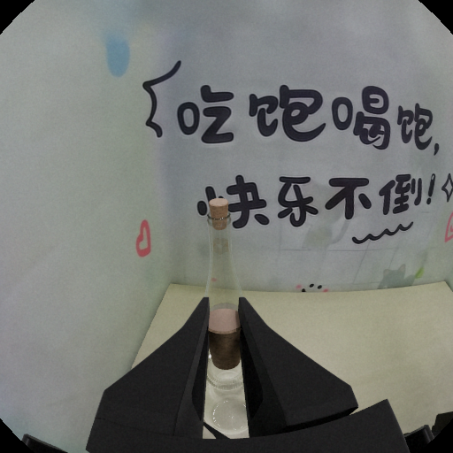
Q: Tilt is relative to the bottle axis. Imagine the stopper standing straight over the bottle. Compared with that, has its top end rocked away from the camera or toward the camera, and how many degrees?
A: Away from the camera, 19.8 degrees.
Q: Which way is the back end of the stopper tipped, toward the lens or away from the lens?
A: Away from the lens
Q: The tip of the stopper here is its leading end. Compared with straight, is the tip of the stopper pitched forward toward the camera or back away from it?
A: The tip is pitched forward toward the camera.
